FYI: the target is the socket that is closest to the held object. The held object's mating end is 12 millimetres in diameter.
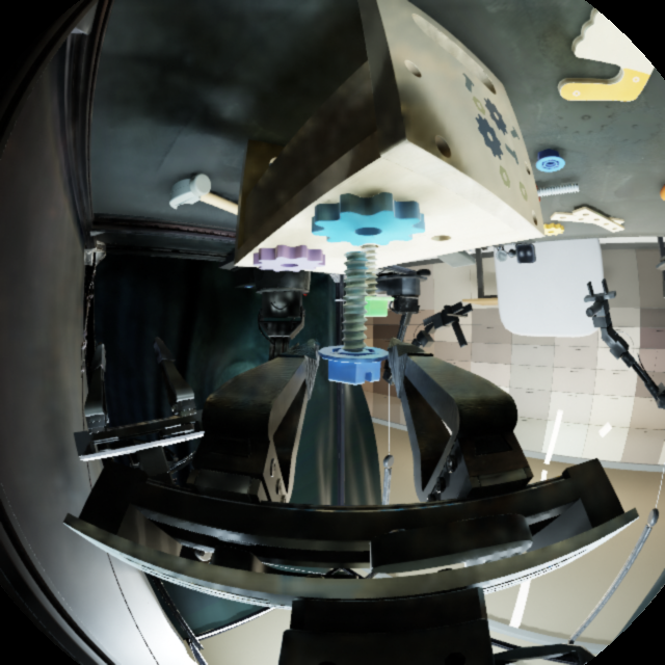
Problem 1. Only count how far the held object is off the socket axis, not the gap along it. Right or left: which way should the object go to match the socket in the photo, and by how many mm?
Right, 6.4 mm
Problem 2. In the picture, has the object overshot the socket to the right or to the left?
It has overshot to the left.
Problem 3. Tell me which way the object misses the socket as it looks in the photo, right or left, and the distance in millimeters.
Left, 6.4 millimeters
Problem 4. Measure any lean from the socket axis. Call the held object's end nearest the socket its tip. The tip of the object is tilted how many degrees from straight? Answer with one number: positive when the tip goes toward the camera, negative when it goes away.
+4.8°
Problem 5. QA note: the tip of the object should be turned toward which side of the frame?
Left
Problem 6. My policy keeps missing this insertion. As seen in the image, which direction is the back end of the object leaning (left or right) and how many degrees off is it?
Left, 2.3 degrees
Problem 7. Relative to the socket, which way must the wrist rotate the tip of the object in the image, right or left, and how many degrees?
Left, 2.3 degrees
